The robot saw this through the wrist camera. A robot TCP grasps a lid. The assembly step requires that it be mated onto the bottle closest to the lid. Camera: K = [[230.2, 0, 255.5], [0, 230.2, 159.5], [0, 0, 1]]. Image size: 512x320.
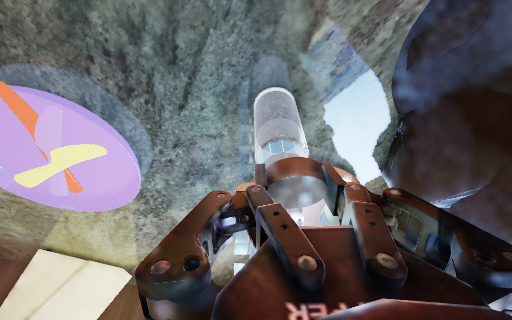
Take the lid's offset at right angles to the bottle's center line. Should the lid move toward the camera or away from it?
away
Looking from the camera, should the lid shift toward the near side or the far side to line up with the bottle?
Far side
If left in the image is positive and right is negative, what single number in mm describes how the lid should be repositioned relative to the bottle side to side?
+5.8 mm
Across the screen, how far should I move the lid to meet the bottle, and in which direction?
5.8 mm to the left
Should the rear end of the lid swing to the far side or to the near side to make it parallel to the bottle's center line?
Near side
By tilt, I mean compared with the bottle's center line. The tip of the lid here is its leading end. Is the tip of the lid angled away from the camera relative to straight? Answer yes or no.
no
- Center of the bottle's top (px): (283, 169)
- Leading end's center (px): (292, 175)
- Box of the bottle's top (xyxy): [258, 150, 308, 184]
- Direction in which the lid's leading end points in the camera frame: [-0.02, -0.78, 0.63]
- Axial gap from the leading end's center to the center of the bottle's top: 9.2 mm
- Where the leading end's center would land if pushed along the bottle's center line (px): (291, 166)
